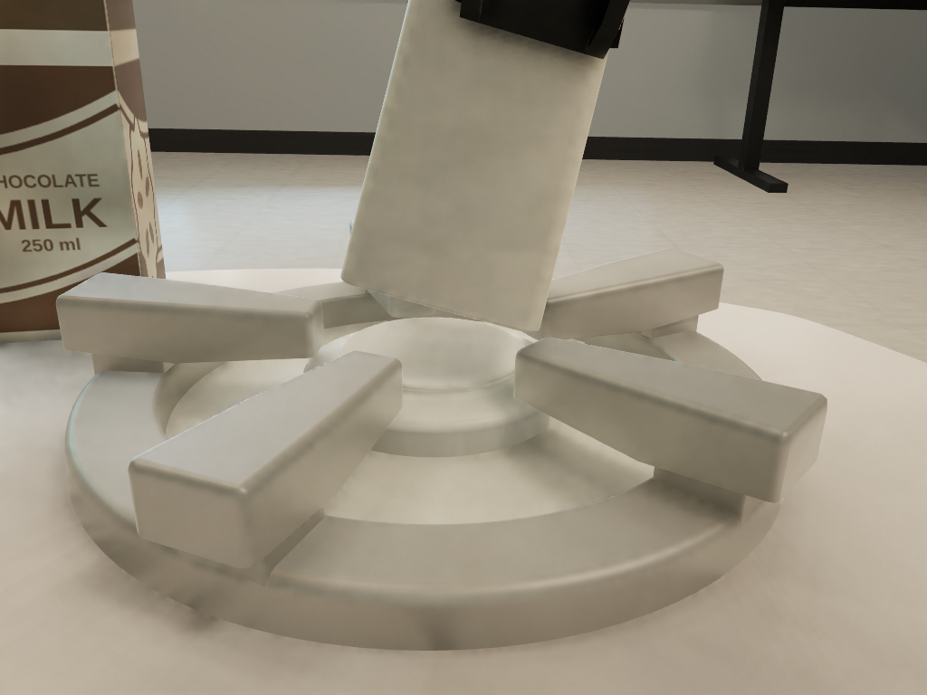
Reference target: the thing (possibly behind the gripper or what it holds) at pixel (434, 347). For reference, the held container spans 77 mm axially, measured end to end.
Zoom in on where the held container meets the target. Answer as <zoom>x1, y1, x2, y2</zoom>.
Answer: <zoom>230, 0, 730, 500</zoom>
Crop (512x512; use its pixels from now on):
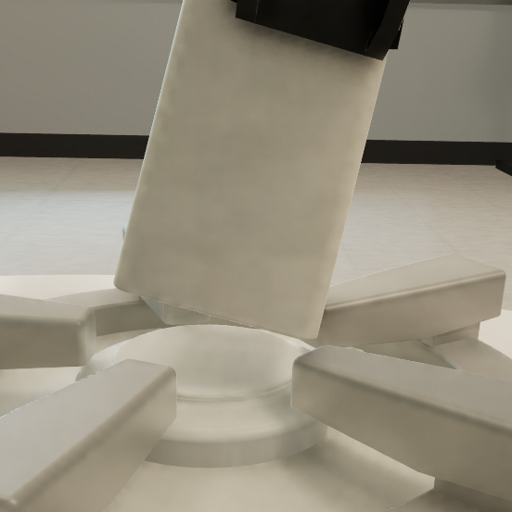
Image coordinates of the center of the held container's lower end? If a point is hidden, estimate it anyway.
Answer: [226, 283]
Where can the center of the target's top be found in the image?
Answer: [209, 355]
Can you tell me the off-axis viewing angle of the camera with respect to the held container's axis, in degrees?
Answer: 70
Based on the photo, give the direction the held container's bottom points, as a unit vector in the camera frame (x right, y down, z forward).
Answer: [-0.23, 0.88, 0.42]
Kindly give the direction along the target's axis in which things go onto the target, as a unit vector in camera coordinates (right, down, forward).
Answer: [-0.02, 0.93, 0.37]
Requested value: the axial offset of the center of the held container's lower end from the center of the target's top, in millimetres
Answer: 14.6
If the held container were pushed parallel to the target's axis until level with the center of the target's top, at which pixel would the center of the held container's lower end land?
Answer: [225, 357]
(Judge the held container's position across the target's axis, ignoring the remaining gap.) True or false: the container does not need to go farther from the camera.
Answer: False
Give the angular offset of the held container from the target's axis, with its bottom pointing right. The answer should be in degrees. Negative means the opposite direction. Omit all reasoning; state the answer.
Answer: -12
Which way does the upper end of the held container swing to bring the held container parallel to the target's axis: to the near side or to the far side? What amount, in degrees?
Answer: 4 degrees to the far side
